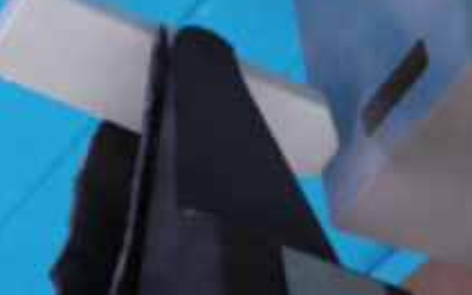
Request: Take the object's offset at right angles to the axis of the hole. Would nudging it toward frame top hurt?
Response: No
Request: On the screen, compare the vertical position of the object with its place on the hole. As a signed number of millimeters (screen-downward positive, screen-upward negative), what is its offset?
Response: +7.9 mm
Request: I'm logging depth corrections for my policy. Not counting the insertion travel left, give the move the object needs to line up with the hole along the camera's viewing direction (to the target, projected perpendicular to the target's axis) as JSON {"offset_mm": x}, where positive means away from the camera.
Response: {"offset_mm": -7.0}
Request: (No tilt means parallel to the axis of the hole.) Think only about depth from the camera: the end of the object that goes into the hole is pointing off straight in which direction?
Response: Away from the camera
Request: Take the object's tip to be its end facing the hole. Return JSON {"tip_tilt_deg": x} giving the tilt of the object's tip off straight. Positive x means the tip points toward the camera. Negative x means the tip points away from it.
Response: {"tip_tilt_deg": -4}
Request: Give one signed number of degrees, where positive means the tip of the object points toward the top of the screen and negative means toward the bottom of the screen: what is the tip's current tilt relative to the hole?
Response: -6
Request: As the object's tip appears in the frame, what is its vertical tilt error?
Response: Tip tilted down
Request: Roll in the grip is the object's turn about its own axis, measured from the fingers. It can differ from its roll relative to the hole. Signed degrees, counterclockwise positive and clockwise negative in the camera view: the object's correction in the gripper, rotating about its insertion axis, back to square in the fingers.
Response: -12°
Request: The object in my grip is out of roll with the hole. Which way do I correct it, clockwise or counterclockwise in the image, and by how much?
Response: Clockwise, by 12°.
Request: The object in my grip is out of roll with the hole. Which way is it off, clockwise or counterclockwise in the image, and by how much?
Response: Counterclockwise, by 12°.
